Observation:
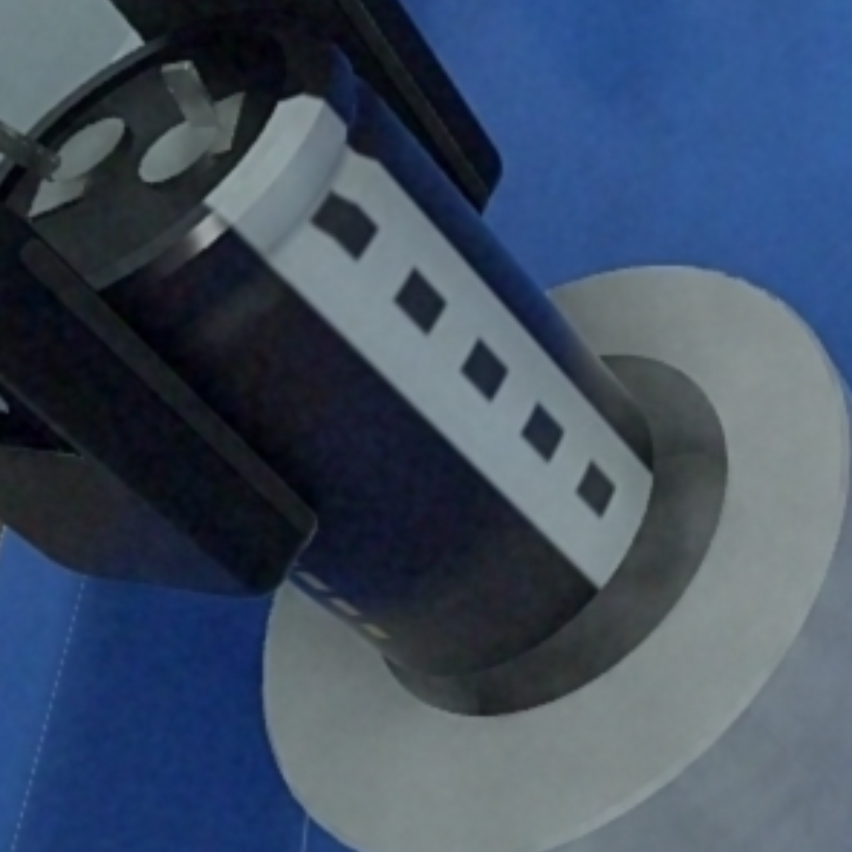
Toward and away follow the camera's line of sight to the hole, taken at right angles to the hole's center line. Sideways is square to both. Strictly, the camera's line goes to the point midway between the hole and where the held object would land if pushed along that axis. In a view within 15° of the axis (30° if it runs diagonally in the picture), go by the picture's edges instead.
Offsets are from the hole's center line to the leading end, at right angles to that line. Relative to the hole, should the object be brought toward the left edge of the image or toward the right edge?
It should be brought toward the right edge.
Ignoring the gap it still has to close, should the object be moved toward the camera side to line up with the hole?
Yes
